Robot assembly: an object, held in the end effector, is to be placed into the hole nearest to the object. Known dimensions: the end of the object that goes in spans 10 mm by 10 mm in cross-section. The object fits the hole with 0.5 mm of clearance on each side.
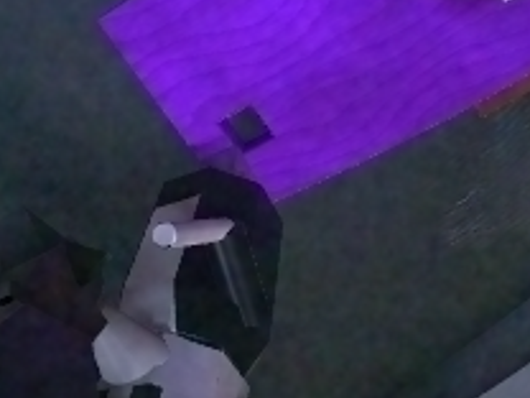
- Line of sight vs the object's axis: 33 deg

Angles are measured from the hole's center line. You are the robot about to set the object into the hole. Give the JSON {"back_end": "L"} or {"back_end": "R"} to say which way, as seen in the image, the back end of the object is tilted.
{"back_end": "R"}

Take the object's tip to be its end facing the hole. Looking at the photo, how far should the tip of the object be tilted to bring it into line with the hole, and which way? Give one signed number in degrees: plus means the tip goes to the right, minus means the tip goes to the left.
6°
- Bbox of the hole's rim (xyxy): [217, 105, 274, 154]

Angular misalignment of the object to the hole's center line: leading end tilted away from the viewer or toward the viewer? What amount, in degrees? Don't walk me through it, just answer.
2 deg away
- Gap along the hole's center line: 26 mm
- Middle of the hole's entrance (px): [245, 130]

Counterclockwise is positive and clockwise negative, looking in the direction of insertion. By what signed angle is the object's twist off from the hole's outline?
-8°

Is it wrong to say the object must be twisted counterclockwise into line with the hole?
No
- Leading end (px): [231, 160]

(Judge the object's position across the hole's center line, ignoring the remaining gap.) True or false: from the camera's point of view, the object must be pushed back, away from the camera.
True
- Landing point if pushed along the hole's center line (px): [253, 111]

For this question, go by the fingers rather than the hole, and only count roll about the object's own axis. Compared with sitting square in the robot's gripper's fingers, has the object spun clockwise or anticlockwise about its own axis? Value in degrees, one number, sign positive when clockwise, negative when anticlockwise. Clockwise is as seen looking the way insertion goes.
9
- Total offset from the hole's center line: 7 mm
